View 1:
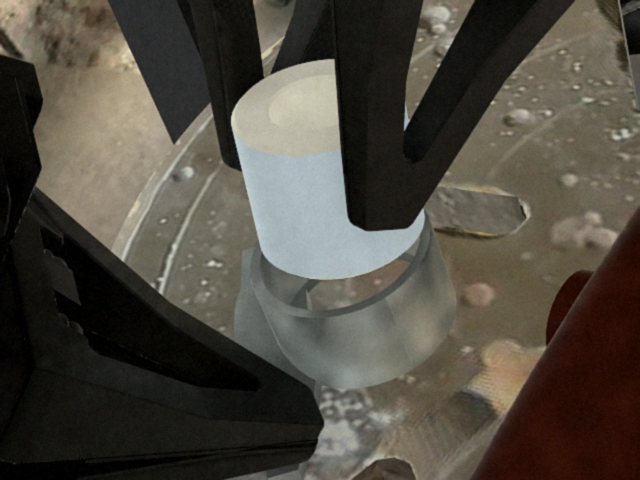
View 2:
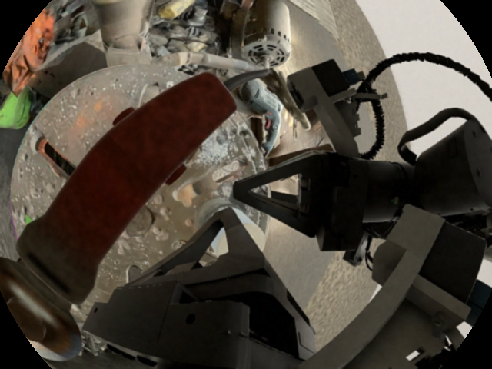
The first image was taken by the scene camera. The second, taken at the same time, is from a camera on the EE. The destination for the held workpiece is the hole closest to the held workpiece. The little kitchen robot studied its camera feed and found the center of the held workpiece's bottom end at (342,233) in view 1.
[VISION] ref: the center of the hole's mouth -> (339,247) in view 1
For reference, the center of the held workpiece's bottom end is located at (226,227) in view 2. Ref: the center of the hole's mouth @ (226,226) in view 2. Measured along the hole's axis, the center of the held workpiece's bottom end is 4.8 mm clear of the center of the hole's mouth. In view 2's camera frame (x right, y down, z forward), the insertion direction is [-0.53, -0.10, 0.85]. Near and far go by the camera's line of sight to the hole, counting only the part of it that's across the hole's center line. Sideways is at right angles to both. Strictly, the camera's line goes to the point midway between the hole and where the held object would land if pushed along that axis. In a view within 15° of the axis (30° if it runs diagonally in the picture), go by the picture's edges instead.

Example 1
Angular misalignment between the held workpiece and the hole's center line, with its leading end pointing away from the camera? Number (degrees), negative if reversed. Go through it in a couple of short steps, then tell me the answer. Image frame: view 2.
Leading end at (226,227)
10 mm back along its center line: (231,233)
If it were straight, that would be at (232,231)
The difference has a component of 0.4 px toward the camera
At about 1.11 px/mm, that's 0.4 / 1.11 = 0.4 mm
Its back end leans asin(0.4 / 10) = 2° that way, so its leading end points away from the camera
So: 2
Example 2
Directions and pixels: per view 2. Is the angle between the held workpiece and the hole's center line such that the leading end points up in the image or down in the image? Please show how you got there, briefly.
Leading end at (226,227)
10 mm back along its center line: (231,233)
If it were straight, that would be at (232,231)
The difference has a component of 2.3 px down in the image
At about 1.33 px/mm, that's 2.3 / 1.33 = 1.7 mm
Its back end leans asin(1.7 / 10) = 10° that way, so its leading end points up in the image
So: Up
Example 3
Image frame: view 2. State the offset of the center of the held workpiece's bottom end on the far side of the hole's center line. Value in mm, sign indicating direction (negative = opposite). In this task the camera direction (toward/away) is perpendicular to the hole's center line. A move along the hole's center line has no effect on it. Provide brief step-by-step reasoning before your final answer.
View 2: leading end at (226,227), hole at (226,226)
View 1: leading end at (342,233), hole at (339,247)
Let g be the gap along the axis, d the offset away from view 2's camera, and s the offset downward in view 2
s ≈ 0.2 mm
In view 2 it looks 0.5 mm out along the axis: 0.52 g + 0.85 d = 0.5
In view 1 it looks 2.6 mm out along the axis: 0.74 g + 0.45 d + 0.49 s = 2.6
Solving: g = 4.8 mm, d = -2.4 mm
So: -2.4
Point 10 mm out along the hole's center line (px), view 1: (325,214)
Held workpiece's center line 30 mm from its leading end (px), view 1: (317,111)
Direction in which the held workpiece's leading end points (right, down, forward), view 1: [0.17, 0.80, 0.57]
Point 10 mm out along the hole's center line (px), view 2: (232,230)
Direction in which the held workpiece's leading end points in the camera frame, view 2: [-0.40, -0.22, 0.89]
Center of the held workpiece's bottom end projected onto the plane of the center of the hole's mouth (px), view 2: (224,225)
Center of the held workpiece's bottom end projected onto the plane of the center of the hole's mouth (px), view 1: (349,249)
